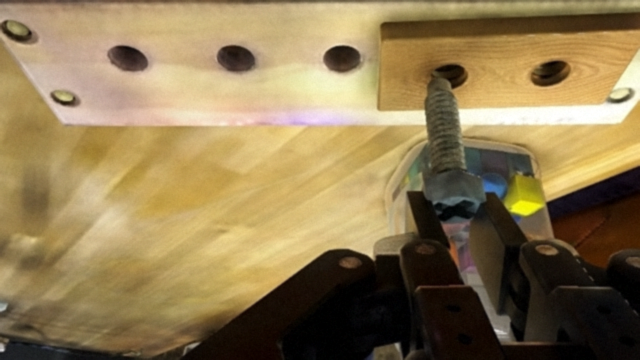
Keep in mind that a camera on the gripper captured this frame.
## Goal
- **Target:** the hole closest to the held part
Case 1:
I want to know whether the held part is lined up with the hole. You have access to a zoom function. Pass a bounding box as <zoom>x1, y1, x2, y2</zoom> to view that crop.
<zoom>340, 20, 520, 200</zoom>
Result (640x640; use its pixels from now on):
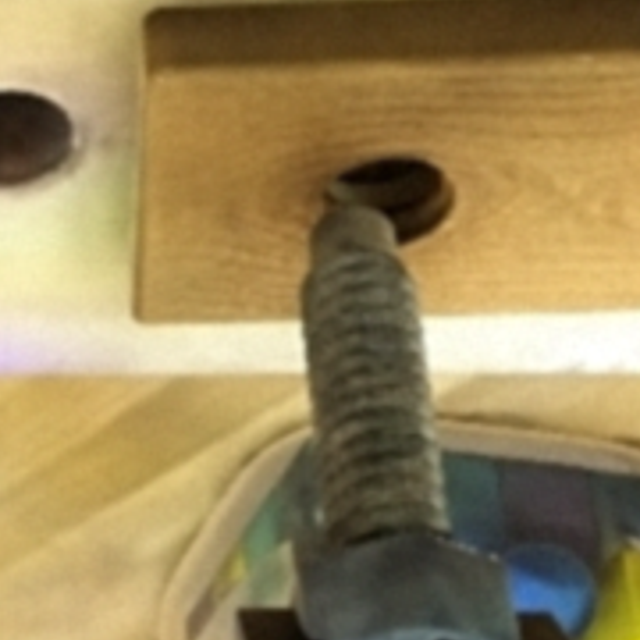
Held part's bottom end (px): (349, 230)
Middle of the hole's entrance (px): (385, 205)
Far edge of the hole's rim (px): (390, 246)
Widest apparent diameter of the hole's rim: 137 px
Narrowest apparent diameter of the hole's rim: 85 px
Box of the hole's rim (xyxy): [318, 160, 453, 248]
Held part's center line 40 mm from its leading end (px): (389, 572)
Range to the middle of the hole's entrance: 20.2 cm
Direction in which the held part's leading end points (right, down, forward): [0.02, -0.86, 0.51]
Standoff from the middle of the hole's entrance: 4.4 mm
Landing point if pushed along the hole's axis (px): (345, 197)
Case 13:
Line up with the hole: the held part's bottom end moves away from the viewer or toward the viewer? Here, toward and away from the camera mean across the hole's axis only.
Away
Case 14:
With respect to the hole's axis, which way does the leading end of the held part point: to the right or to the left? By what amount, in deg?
Right, 1°
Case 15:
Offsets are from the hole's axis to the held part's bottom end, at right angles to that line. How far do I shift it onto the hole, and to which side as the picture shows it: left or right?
3.8 mm to the right
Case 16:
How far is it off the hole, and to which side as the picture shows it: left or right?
3.8 mm to the left
